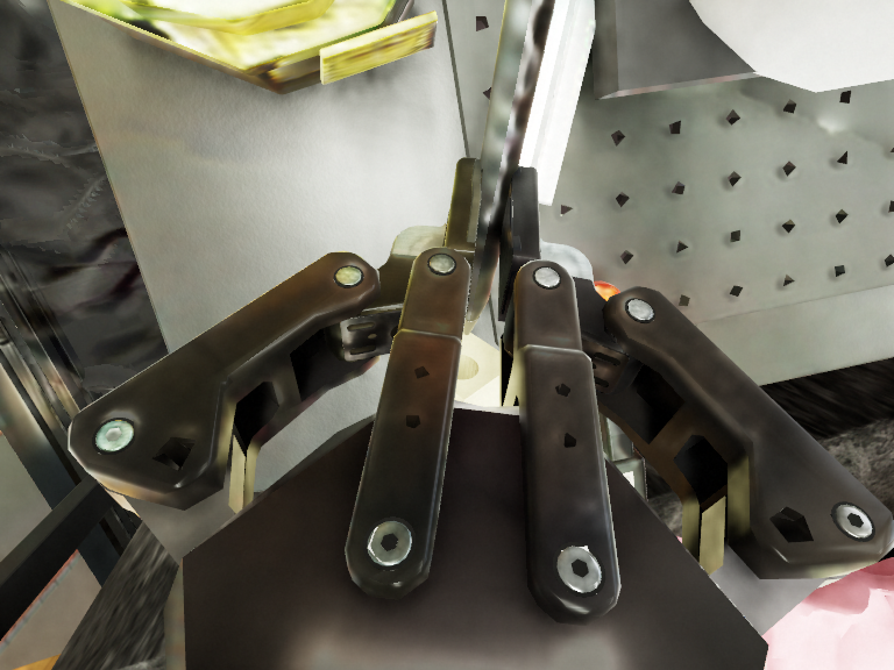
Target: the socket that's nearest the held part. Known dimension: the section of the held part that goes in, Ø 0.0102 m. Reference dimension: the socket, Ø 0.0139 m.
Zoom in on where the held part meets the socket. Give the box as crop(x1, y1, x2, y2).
crop(340, 200, 560, 420)
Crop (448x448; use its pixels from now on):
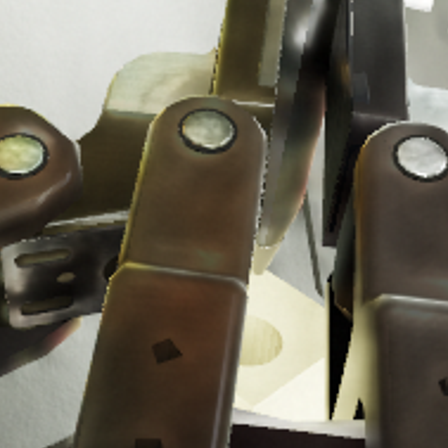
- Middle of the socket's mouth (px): (244, 339)
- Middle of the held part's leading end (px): (257, 270)
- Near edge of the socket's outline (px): (240, 366)
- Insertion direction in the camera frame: [-0.09, 0.78, 0.62]
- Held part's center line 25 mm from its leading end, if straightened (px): (275, 147)
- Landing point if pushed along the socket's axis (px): (249, 332)
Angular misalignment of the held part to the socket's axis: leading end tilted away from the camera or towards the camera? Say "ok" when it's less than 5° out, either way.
Away
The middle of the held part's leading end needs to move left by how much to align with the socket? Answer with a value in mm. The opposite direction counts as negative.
0.6
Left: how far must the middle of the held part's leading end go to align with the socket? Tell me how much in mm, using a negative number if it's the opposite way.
0.6
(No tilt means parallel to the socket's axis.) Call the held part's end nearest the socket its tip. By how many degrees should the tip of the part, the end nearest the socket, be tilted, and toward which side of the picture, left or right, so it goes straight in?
2° to the right
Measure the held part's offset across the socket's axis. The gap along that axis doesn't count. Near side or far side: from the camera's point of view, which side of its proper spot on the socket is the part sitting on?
Far side
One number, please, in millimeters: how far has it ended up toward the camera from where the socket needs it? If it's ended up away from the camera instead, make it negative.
-2.2 mm
